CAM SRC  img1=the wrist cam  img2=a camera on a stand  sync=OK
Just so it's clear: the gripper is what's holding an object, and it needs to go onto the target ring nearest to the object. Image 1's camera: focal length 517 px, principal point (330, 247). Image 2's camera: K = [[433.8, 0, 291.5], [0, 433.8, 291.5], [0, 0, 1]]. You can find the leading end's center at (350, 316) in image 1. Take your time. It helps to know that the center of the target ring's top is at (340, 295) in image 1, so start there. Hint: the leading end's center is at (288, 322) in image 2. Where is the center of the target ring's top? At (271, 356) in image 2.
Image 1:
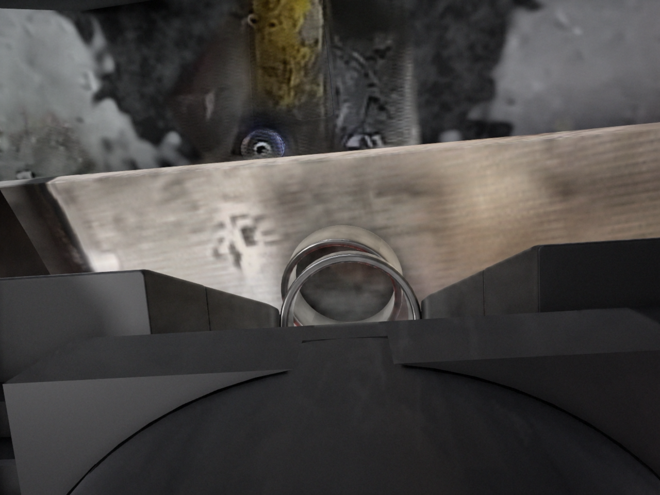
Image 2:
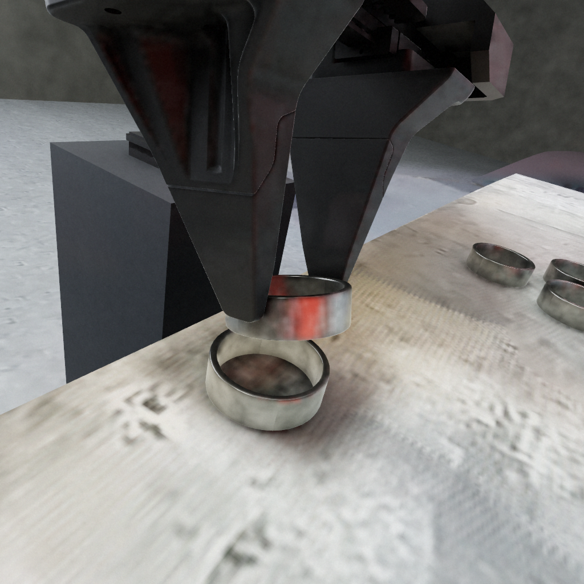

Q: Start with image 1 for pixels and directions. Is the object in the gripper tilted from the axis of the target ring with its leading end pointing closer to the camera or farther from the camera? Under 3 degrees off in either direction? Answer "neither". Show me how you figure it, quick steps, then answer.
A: Leading end at (350, 316)
10 mm back along its center line: (350, 323)
If it were straight, that would be at (346, 335)
The difference has a component of 11.3 px closer to the camera
At about 3.15 px/mm, that's 11.3 / 3.15 = 3.6 mm
Its tail end leans asin(3.6 / 10) = 21° that way, so its leading end points farther from the camera
=> Farther
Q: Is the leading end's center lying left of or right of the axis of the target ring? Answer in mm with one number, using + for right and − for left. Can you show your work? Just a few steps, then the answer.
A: Leading end at (350, 316), target ring at (340, 295)
Gap along the axis ≈ 11.5 mm
Pushed straight on, it lands at (354, 297)
Its miss has a component of 14.6 px right
Scale that way ≈ 3.25 px/mm
Offset = 14.6 / 3.25 = 4.5 mm
=> +4.5
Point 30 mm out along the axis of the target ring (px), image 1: (324, 351)
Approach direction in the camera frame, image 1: [0.15, -0.39, 0.91]
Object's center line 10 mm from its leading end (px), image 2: (288, 290)
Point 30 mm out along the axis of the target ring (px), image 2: (289, 272)
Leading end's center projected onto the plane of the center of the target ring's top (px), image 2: (281, 352)
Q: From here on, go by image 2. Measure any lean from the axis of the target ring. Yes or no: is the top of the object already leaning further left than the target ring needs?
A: yes
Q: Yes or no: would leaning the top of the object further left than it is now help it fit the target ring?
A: no
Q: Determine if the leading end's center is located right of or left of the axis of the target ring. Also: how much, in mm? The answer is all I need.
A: Right, 2.8 mm
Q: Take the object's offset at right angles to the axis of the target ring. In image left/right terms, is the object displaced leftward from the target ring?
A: No
